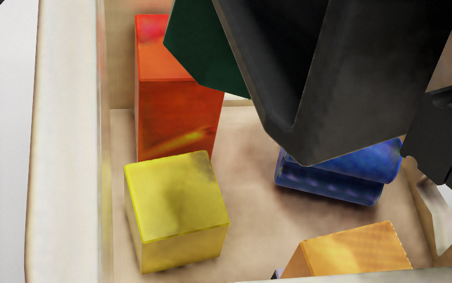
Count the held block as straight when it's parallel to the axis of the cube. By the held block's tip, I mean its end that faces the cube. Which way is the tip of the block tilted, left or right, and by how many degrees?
Left, 9 degrees
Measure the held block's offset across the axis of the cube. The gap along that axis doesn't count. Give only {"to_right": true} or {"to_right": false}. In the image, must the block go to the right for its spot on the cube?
{"to_right": false}
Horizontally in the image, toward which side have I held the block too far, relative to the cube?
The right.
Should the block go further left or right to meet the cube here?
left
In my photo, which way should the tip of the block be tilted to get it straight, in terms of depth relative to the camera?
Away from the camera
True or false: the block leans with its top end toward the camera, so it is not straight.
False
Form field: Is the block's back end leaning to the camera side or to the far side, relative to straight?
The back end leans 8° to the far side.
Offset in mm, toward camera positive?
-14.8 mm
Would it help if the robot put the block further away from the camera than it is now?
No
